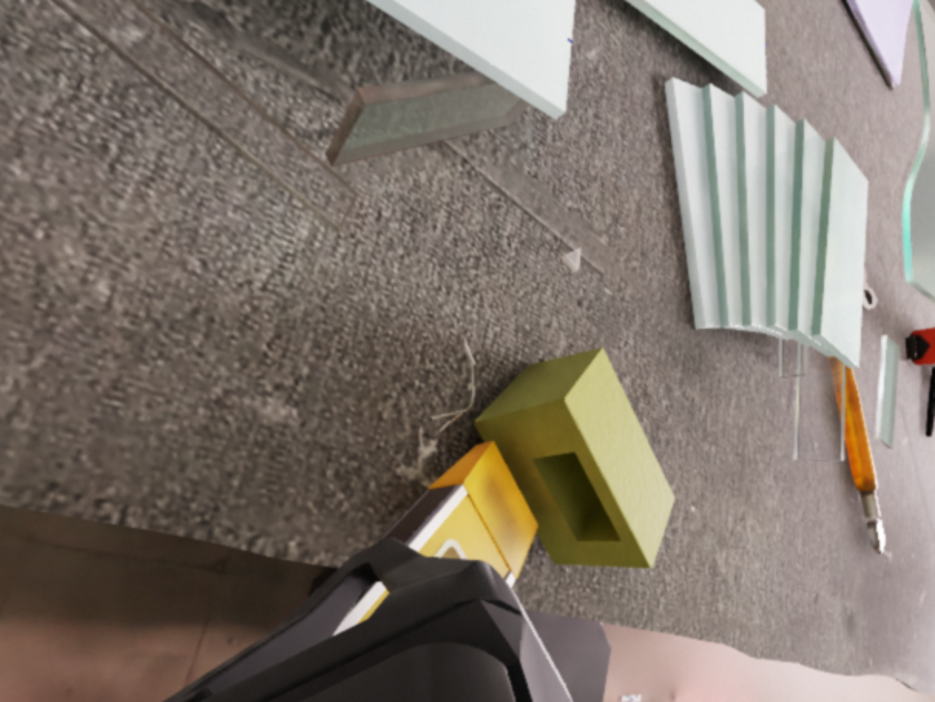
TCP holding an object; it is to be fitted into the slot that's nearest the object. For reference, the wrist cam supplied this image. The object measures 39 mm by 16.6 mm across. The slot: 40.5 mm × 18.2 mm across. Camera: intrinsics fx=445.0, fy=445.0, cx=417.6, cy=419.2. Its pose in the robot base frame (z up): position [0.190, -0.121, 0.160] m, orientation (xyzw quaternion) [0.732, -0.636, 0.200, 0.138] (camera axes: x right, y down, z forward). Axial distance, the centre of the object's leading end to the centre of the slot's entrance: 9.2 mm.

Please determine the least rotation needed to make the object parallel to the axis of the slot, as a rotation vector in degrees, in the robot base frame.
[-2, -3, 3]

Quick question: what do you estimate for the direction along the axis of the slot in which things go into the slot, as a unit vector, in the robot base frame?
[0.64, -0.72, -0.27]

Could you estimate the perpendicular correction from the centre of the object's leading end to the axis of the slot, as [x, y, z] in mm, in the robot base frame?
[-8.5, -14.2, 17.4]

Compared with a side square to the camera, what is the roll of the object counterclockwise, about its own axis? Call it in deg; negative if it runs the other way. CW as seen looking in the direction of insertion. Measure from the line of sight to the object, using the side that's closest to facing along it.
-33.7

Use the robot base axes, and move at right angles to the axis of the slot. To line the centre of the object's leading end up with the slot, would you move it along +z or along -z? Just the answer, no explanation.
+z

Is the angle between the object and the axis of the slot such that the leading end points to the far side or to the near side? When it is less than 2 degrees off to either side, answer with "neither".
far side

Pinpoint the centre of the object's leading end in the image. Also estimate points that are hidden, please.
[508, 484]

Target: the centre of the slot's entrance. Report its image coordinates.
[576, 499]

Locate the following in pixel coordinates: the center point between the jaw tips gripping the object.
[409, 609]

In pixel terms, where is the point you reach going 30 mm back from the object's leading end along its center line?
[471, 533]

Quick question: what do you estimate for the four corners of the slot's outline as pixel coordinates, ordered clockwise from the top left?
[531, 459], [574, 451], [621, 541], [577, 541]

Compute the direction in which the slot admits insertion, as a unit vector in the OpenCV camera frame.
[0.57, -0.51, 0.64]

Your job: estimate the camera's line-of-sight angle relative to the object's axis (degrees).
44.1 degrees

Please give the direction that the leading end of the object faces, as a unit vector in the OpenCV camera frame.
[0.56, -0.45, 0.69]

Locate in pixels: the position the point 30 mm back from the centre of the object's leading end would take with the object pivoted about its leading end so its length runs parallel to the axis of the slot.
[469, 537]

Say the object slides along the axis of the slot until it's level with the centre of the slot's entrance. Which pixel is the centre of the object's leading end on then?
[518, 470]
